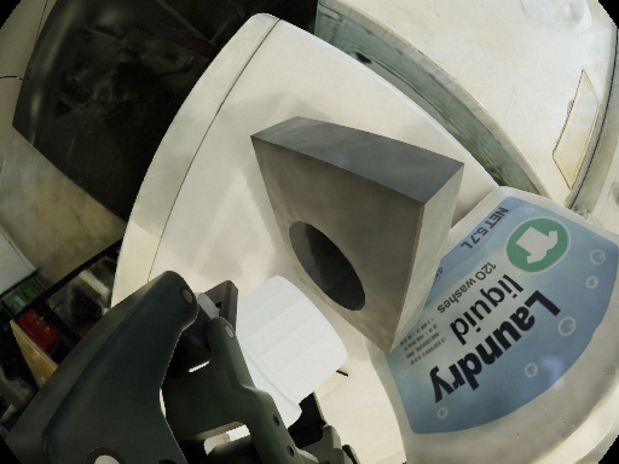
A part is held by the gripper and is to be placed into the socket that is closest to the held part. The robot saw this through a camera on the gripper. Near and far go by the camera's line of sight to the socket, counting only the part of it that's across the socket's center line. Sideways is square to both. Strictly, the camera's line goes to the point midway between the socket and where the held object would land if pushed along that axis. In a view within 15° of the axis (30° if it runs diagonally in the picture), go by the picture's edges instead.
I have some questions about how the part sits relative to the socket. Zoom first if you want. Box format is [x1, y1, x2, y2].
[200, 200, 420, 420]
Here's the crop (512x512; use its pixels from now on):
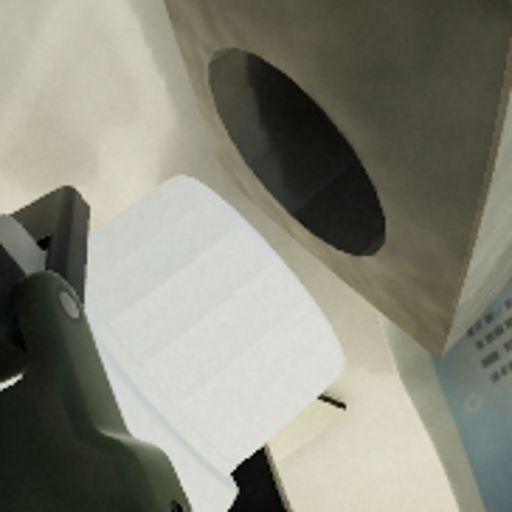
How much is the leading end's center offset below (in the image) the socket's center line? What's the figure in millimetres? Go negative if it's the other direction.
+16.1
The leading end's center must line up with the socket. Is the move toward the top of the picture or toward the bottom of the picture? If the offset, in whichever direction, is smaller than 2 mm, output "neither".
Up
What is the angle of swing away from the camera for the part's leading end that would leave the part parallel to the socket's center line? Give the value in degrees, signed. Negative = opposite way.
+0.6
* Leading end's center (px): (258, 273)
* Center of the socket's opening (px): (289, 158)
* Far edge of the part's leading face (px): (239, 281)
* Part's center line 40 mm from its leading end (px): (116, 384)
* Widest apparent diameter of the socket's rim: 256 px
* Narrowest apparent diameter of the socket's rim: 94 px
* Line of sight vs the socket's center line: 69.3°
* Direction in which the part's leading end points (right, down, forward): [0.75, -0.53, 0.38]
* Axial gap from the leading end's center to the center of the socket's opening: 22.6 mm
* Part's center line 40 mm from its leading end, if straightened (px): (116, 384)
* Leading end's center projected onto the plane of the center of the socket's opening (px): (330, 212)
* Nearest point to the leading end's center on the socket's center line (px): (214, 217)
